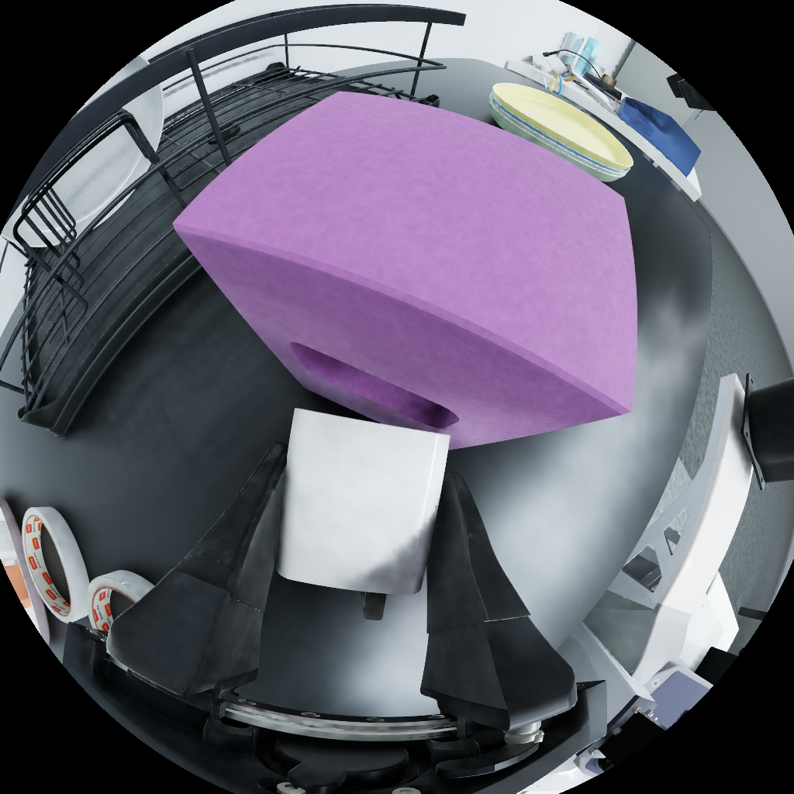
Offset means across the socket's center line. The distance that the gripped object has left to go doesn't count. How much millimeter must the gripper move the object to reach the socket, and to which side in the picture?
4 mm to the left
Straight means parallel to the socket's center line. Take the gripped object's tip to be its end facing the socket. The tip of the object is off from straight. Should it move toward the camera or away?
away
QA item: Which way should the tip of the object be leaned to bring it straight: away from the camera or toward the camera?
The tip should be leaned 5.6° away from the camera.
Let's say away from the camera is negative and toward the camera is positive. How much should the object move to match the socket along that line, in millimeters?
+11 mm
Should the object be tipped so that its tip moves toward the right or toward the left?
Its tip should move toward the right.
